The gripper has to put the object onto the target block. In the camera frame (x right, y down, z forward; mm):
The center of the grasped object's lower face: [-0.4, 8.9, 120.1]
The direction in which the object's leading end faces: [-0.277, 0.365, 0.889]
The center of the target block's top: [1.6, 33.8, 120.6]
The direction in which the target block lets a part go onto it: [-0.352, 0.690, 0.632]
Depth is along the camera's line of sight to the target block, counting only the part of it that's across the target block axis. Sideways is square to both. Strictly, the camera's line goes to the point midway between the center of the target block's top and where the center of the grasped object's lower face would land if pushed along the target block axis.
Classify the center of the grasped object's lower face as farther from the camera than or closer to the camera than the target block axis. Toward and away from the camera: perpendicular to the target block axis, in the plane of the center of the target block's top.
Farther
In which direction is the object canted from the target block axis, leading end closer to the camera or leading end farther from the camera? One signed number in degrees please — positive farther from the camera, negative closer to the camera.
+23
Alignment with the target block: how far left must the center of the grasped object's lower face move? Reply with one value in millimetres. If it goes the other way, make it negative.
-14.6
